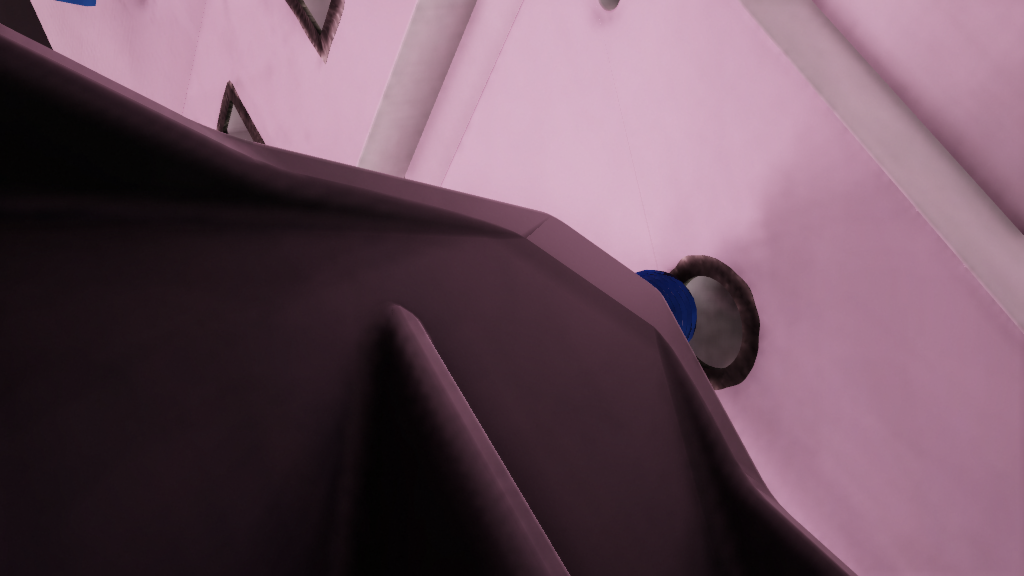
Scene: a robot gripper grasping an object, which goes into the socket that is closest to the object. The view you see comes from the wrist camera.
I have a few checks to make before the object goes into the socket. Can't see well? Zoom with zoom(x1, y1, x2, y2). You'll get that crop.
zoom(560, 180, 760, 380)
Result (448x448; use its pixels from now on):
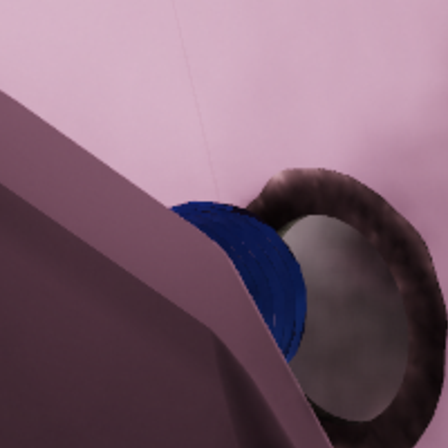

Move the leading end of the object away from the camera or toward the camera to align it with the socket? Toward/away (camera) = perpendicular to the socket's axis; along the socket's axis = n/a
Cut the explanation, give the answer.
toward

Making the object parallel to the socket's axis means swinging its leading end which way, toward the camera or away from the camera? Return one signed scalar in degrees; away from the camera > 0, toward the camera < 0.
-27

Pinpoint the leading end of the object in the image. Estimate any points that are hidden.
(212,299)

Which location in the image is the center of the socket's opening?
(329,320)

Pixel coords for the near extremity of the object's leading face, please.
(304,271)

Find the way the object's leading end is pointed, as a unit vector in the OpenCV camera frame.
[0.46, -0.12, 0.88]

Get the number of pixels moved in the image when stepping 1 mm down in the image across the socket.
24.4

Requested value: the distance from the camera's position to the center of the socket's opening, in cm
11.1 cm

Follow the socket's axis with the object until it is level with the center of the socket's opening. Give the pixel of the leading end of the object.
(280,281)
